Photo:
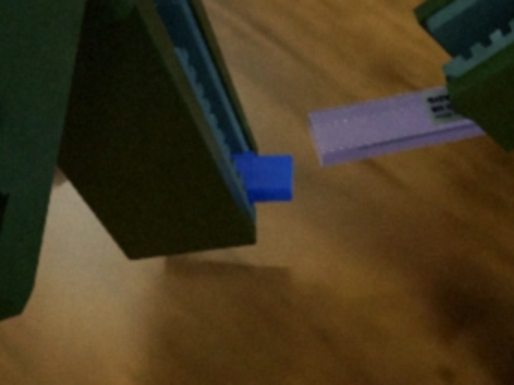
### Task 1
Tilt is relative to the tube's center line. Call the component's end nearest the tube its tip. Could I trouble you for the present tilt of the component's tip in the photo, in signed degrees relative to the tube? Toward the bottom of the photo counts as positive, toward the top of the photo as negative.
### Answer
+10°
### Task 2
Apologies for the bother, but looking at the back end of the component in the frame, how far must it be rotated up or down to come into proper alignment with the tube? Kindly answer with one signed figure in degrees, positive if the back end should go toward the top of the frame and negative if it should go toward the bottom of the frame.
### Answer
-10°
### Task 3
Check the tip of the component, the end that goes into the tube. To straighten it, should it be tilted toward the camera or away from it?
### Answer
Away from it
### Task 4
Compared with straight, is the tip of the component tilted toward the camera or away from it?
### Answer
The tip is tilted 10° toward the camera.
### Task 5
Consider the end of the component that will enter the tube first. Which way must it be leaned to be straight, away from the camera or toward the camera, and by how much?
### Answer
Away from the camera, 10°
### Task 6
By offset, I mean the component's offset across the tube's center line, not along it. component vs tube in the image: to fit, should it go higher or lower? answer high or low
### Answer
high
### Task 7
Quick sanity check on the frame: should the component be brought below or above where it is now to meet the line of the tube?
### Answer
Above
